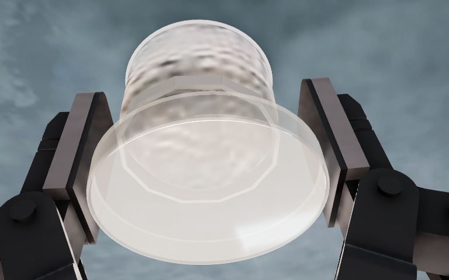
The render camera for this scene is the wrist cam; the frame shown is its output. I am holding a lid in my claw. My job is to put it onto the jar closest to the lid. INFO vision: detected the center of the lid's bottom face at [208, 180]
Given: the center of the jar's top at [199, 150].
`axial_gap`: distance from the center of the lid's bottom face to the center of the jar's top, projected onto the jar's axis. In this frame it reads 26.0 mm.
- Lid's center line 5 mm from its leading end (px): [209, 195]
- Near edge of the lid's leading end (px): [209, 91]
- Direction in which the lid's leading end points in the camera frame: [-0.06, -0.71, 0.70]
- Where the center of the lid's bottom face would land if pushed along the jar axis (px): [207, 117]
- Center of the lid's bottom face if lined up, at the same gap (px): [200, 214]
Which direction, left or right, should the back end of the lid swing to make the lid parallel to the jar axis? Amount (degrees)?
1.3° left
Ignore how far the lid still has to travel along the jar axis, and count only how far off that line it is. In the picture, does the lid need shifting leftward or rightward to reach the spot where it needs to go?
It needs shifting leftward.
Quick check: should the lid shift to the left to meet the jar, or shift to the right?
It should shift to the left.
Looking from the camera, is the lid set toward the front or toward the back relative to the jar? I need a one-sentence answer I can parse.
It is set toward the front.
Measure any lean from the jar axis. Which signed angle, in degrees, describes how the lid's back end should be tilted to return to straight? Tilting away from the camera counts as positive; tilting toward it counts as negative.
-3.9°
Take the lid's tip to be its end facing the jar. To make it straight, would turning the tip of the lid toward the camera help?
No
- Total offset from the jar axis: 13.8 mm
